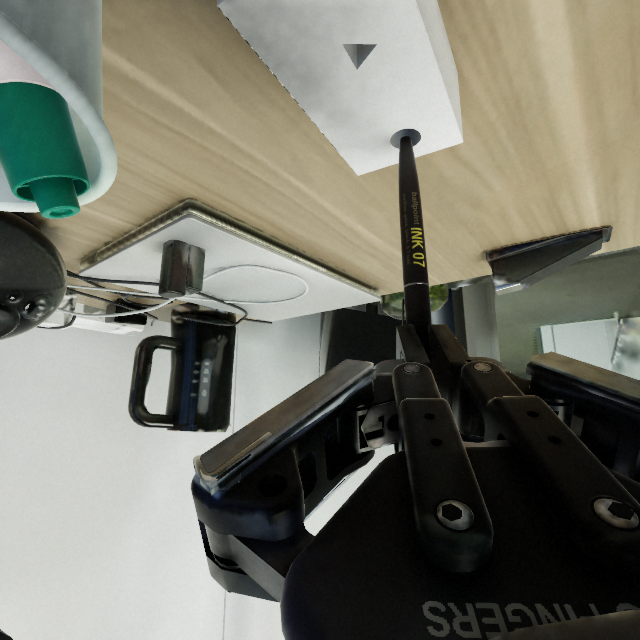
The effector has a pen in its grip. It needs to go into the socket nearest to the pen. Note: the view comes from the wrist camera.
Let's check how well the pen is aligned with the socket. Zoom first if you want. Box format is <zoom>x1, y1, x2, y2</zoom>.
<zoom>350, 100, 470, 220</zoom>
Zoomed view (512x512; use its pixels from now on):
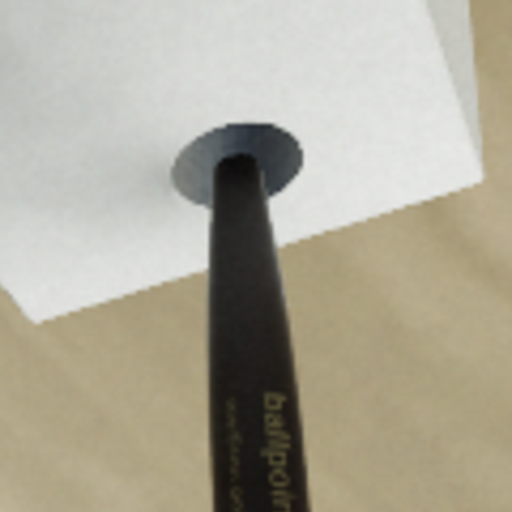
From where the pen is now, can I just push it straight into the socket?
Yes. It's lined up and straight, so slide it straight in.
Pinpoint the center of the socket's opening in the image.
(236, 167)
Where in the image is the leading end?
(236, 170)
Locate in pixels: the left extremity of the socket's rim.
(171, 176)
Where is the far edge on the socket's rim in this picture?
(239, 208)
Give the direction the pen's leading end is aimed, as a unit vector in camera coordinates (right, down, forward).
[-0.01, -0.97, 0.24]
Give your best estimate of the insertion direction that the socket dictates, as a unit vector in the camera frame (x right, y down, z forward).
[0.01, -0.97, 0.23]
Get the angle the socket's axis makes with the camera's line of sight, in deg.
53
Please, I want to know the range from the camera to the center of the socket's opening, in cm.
21.1 cm
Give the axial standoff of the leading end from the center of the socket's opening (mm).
0
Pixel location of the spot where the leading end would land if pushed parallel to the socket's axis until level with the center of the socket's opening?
(236, 167)
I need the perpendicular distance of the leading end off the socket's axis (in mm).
0
